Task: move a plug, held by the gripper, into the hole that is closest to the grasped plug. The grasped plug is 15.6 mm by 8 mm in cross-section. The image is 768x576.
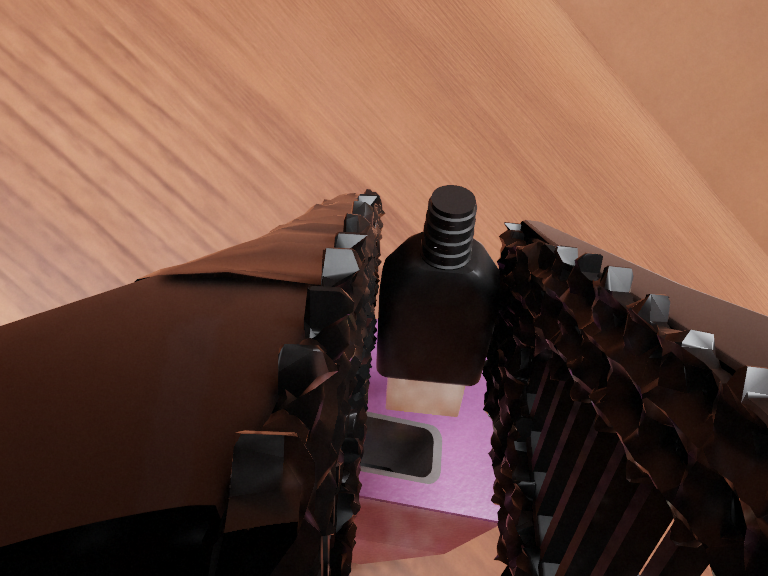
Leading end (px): [422, 401]
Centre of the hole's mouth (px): [389, 445]
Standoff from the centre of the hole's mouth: 18 mm
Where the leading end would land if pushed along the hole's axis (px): [391, 438]
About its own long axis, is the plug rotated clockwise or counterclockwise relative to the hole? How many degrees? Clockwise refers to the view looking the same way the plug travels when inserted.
Clockwise, 1°
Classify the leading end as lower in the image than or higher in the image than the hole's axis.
Higher
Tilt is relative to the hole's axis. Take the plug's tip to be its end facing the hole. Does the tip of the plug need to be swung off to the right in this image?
No.
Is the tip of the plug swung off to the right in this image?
Yes.
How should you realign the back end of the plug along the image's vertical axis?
Tilt it down
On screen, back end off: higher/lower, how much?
Higher, 8°
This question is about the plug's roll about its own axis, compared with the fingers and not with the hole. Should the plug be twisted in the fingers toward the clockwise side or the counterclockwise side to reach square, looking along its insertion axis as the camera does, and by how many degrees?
the counterclockwise side, 2 degrees
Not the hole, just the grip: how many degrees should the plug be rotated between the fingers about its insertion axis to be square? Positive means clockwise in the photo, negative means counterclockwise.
-2°
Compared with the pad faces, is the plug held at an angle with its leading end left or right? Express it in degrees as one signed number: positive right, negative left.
1
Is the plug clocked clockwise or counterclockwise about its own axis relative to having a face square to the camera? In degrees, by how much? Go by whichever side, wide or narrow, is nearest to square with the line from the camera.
Counterclockwise, 4°
